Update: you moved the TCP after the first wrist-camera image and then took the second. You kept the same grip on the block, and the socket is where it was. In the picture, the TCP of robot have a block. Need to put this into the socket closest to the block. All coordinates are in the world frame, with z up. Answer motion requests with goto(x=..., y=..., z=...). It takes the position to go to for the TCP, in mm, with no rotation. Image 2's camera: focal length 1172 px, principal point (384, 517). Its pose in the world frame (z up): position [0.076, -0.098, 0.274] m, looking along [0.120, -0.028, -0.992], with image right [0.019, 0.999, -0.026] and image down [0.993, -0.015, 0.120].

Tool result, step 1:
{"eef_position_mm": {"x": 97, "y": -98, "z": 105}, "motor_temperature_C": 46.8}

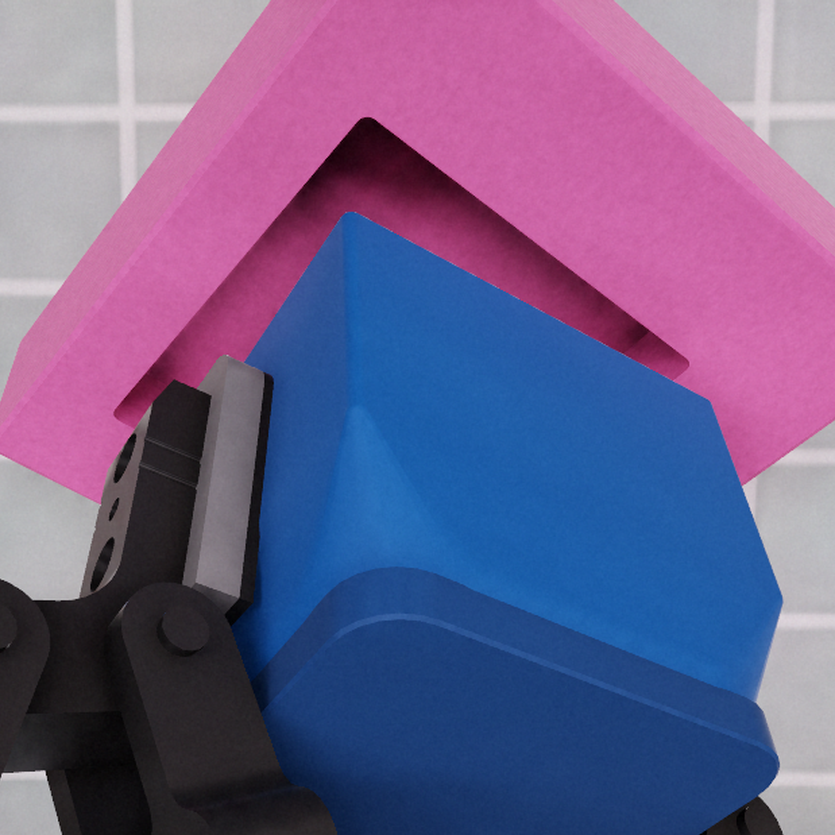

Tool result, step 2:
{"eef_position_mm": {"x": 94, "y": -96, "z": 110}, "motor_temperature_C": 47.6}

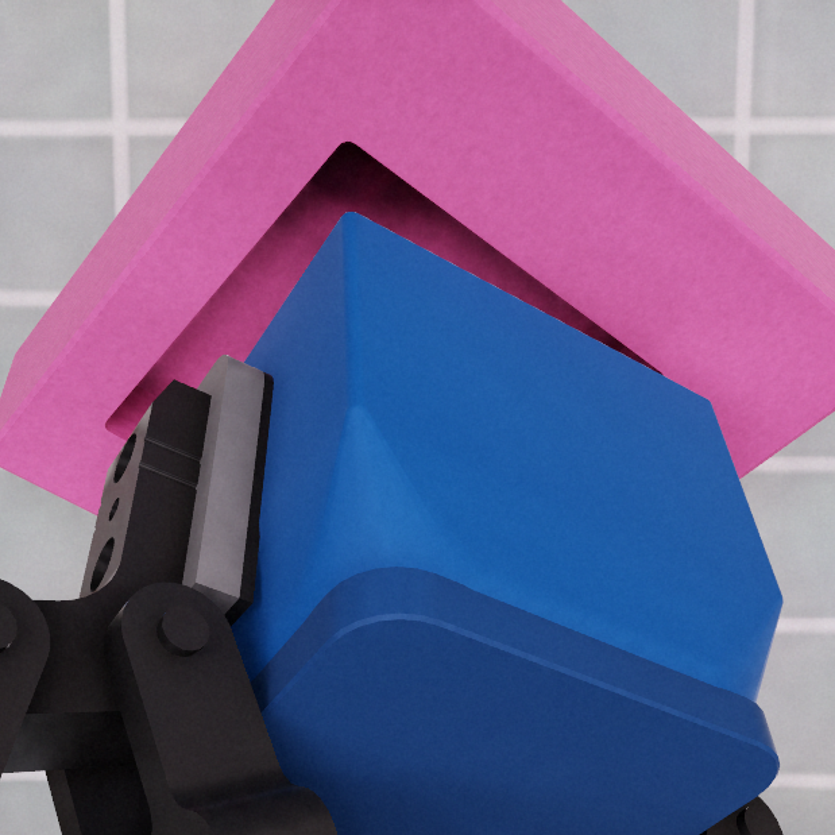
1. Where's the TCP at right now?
{"x": 94, "y": -96, "z": 110}
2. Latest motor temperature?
47.6 C
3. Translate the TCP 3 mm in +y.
goto(x=94, y=-93, z=110)
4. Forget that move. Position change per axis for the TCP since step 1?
{"x": -3, "y": 2, "z": 5}
